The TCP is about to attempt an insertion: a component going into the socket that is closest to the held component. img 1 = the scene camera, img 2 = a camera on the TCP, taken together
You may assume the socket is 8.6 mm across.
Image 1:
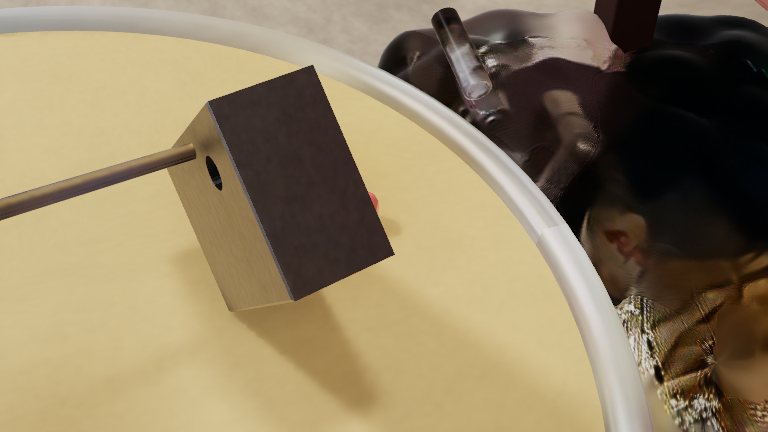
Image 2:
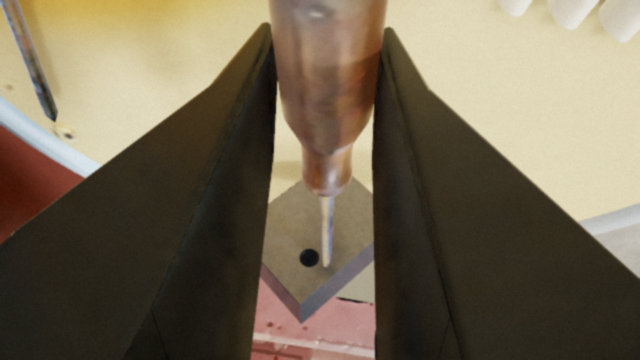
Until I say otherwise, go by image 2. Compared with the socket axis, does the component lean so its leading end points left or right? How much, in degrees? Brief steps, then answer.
Leading end at [326, 262]
50 mm back along its center line: [326, 213]
If it were straight, that would be at [328, 202]
The difference has a component of 2.2 px left
At about 2.96 px/mm, that's 2.2 / 2.96 = 0.7 mm
Its tail end leans asin(0.7 / 50) = 1° that way, so its leading end points right
Answer: right, 1°
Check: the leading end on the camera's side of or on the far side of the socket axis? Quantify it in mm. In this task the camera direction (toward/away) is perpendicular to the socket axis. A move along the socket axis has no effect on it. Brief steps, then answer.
Image 2: leading end at [326, 262], socket at [309, 257]
Image 1: leading end at [192, 150], socket at [214, 173]
Let g be the gap along the axis, d the offset away from image 2's camera, and s the offset to the right in image 2
s ≈ 7.3 mm
In image 2 it looks -2.2 mm out along the axis: 0.41 g + 0.91 d - 0.04 s = -2.2
In image 1 it looks 2.6 mm out along the axis: 0.97 g + 0.15 d + 0.21 s = 2.6
Solving: g = 1.5 mm, d = -2.8 mm
Answer: camera's side, 2.8 mm
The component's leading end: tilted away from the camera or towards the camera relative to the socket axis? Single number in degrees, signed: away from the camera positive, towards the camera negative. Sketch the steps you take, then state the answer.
If it were straight, the component would be seen about 24° from end-on
It's seen about 19° from end-on
Its tail end leans 24 - 19 = 5° towards the camera, so its leading end points away from the camera
Answer: 5
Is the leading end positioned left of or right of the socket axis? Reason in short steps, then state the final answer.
Leading end at [326, 262], socket at [309, 257]
Gap along the axis ≈ 1.5 mm
Pushed straight in, it lands at [326, 263]
Its miss has a component of 17.0 px right
Scale that way ≈ 2.31 px/mm
Offset = 17.0 / 2.31 = 7.4 mm
Answer: right
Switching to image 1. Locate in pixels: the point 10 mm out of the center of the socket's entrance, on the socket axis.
[173, 188]
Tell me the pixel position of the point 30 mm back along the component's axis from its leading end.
[65, 189]
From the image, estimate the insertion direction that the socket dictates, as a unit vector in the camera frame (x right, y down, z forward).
[0.83, -0.37, 0.41]
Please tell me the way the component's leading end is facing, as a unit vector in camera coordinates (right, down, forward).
[0.83, -0.32, 0.46]
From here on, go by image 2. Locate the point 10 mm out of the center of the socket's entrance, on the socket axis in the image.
[308, 247]
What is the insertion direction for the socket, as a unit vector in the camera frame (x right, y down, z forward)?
[-0.01, 0.55, 0.83]
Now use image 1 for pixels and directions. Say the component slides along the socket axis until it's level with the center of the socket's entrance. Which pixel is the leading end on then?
[198, 148]
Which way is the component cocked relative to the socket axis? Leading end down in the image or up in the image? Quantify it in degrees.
down, 3°
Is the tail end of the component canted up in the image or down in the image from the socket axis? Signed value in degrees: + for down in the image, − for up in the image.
-3
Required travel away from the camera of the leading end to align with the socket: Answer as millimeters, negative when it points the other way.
-4.3
